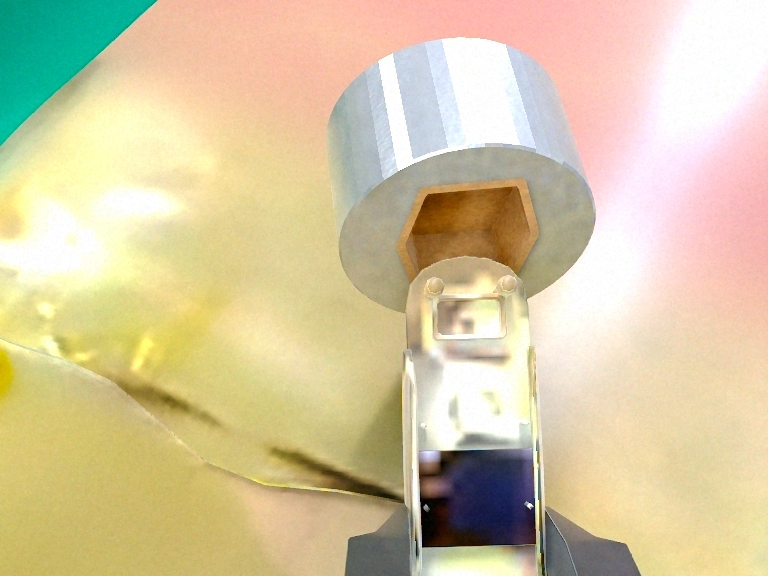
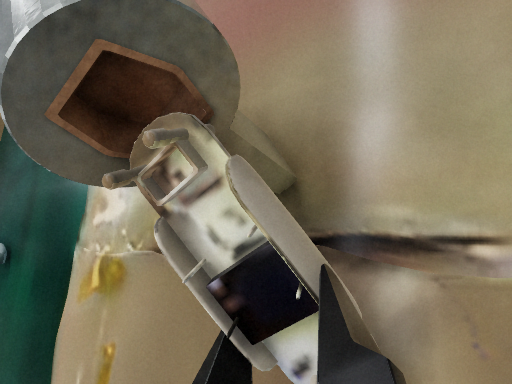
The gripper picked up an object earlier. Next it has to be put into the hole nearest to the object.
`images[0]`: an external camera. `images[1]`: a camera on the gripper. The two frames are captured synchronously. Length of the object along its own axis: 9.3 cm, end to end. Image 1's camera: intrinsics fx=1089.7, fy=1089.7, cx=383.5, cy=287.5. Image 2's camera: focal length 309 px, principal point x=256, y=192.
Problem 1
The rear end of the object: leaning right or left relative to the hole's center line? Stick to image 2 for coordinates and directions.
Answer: Right

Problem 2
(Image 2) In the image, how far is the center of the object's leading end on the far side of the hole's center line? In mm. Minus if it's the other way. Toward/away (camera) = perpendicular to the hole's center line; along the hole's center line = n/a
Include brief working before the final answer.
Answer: Image 2: leading end at x=146, y=127, hole at x=141, y=114
Image 1: leading end at x=464, y=256, hole at x=468, y=240
Let g be the gap along the axis, d the offset away from image 2's camera, and s the offset to the right in image 2
s ≈ -0.1 mm
In image 2 it looks 3.7 mm out along the axis: 0.62 g + 0.78 d = 3.7
In image 1 it looks -1.5 mm across the axis (right is positive): -0.76 d + 0.65 s = -1.5
Solving: g = 3.6 mm, d = 1.9 mm
=> 1.9

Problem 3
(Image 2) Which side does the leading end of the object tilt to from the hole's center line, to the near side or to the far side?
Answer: Near side

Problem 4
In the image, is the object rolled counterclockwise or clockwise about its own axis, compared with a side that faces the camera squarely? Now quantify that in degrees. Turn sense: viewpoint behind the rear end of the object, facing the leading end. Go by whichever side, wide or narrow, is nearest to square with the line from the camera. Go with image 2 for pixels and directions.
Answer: 30 degrees counterclockwise
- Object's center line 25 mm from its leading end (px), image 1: x=468, y=364
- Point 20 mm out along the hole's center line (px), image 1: x=483, y=307
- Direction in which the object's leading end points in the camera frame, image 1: [-0.03, -0.99, 0.12]
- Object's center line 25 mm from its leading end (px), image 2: x=203, y=199
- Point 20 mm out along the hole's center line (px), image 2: x=161, y=165
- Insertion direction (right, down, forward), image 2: [-0.44, -0.74, 0.51]
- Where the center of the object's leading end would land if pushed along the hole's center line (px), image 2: x=143, y=119
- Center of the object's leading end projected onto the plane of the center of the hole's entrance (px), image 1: x=462, y=244

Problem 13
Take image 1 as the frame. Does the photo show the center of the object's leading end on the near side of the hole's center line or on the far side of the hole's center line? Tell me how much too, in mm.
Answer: 1.2 mm to the far side

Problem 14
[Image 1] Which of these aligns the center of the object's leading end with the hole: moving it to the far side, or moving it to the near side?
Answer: Near side
